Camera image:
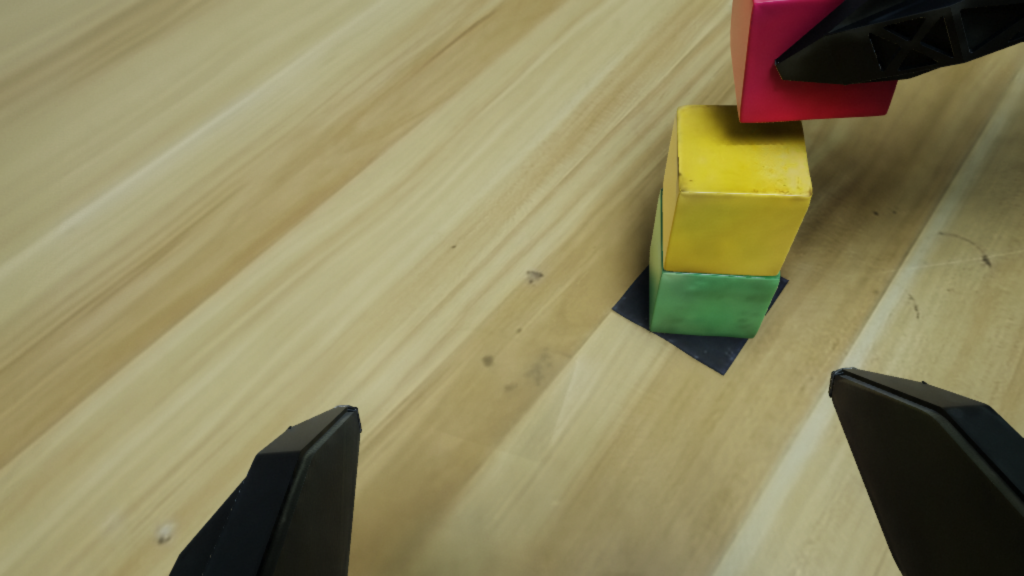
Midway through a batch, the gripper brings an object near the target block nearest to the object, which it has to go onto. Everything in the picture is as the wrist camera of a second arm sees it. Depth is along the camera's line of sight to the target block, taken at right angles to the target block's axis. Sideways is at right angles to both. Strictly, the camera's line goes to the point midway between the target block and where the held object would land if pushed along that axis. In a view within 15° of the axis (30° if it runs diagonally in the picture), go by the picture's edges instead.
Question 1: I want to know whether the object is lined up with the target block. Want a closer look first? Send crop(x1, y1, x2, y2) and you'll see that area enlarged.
crop(560, 0, 950, 390)
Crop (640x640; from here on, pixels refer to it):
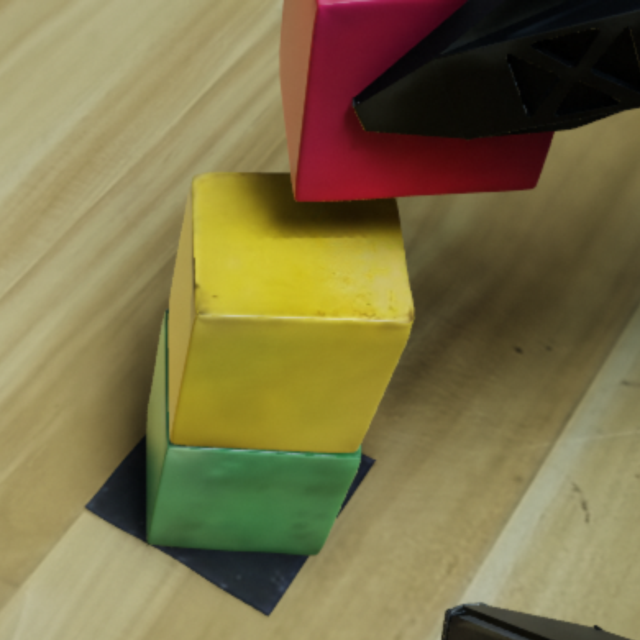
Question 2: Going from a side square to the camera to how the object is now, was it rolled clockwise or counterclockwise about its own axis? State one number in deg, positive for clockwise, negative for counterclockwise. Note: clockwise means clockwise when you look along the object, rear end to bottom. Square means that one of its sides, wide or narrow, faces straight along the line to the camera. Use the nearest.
-14
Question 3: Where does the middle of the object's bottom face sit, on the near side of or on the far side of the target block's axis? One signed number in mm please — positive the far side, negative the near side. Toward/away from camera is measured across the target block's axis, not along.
21.2
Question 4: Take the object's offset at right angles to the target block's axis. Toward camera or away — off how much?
21.2 mm away from the camera.
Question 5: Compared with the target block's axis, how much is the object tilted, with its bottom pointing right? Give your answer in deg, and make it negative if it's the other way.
7
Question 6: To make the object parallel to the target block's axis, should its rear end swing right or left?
right
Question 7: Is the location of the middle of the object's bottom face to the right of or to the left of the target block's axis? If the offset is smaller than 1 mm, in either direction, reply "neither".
right
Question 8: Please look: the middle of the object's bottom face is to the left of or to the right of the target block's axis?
right
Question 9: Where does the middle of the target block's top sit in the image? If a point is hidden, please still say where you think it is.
(298, 241)
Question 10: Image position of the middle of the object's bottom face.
(397, 125)
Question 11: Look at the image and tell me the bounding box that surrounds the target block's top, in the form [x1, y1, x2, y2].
[188, 167, 422, 324]
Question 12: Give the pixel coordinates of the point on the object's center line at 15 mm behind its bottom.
(411, 53)
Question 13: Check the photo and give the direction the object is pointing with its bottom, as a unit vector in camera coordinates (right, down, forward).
[0.17, 0.58, 0.80]
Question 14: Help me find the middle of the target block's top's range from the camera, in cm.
22.7 cm
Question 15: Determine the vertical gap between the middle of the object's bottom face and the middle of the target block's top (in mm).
12.9
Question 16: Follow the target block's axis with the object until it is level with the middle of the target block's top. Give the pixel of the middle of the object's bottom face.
(378, 180)
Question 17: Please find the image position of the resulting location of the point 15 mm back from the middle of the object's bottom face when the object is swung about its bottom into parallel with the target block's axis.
(422, 53)
